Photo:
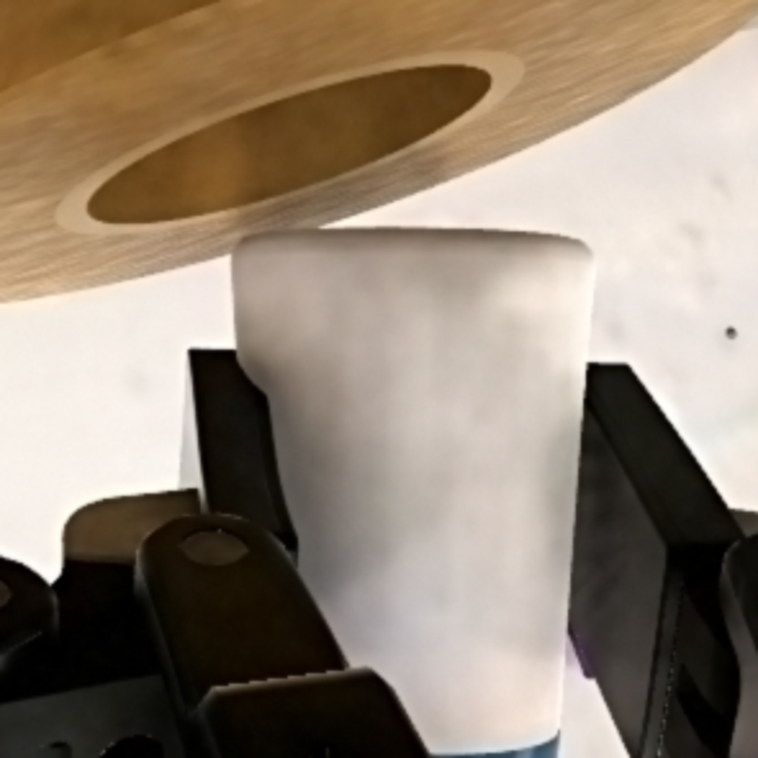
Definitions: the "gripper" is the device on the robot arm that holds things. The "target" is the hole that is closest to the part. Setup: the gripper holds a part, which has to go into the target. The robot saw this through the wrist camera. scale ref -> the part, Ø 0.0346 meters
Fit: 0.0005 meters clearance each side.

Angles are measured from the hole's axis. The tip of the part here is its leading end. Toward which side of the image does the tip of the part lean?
Right

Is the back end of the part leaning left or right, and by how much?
Left, 19°

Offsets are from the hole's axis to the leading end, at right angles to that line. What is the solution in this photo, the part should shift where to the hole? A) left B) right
A

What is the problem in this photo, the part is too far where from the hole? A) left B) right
B

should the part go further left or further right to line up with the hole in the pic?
further left

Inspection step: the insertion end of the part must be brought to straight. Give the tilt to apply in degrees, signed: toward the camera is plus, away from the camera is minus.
-5°

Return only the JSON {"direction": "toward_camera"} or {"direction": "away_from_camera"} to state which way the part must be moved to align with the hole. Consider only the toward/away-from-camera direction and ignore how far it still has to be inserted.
{"direction": "toward_camera"}

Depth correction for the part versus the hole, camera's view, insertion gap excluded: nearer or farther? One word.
nearer
